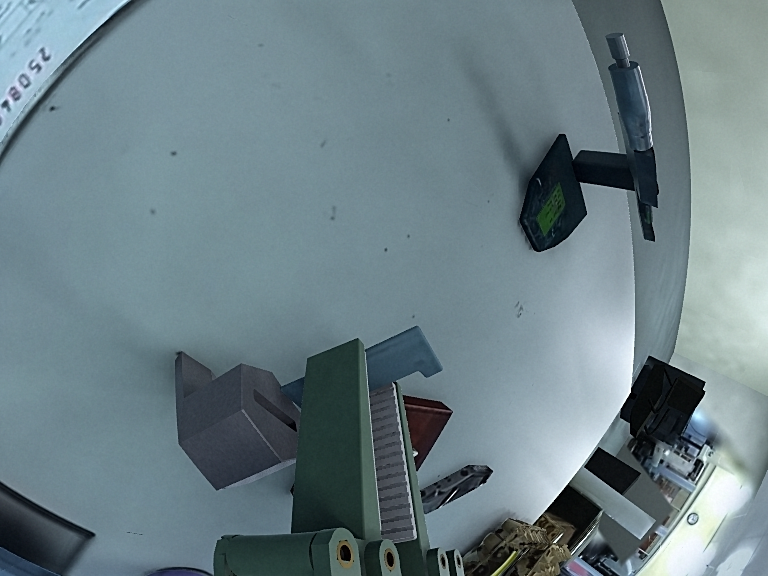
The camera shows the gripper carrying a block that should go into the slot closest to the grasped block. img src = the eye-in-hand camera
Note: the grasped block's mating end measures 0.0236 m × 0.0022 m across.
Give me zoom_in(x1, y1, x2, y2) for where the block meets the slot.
zoom_in(230, 210, 500, 480)
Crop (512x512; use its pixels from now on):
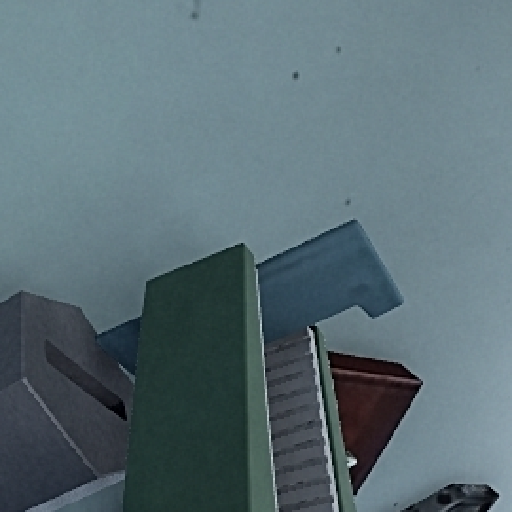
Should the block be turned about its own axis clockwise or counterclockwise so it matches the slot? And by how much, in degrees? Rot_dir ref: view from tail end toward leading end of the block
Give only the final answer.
Counterclockwise, 2 deg
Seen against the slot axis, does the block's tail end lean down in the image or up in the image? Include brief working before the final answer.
Leading end at (122, 365)
50 mm back along its center line: (317, 289)
If it were straight, that would be at (306, 260)
The difference has a component of 30.2 px down in the image
At about 4.59 px/mm, that's 30.2 / 4.59 = 6.6 mm
Its tail end leans asin(6.6 / 50) = 8° that way, so its leading end points up in the image
Answer: Down
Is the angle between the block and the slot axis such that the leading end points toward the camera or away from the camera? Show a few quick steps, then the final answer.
If it were straight, the block would be seen about 68° from end-on
It's seen about 61° from end-on
Its tail end leans 68 - 61 = 7° toward the camera, so its leading end points away from the camera
Answer: Away
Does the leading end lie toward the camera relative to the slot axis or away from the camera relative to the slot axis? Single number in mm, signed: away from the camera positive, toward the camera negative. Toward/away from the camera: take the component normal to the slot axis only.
19.0
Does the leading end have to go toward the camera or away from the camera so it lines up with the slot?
Toward
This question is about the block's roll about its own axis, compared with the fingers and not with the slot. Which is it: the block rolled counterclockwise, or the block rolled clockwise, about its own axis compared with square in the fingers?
Clockwise
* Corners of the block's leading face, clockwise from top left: (93, 334), (149, 385), (149, 392), (92, 342)
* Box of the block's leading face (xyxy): [92, 334, 149, 392]
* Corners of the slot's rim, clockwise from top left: (44, 337), (124, 401), (127, 422), (45, 360)
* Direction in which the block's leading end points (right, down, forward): [-0.90, 0.41, 0.14]
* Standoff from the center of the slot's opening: 1.3 mm
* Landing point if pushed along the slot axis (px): (117, 367)
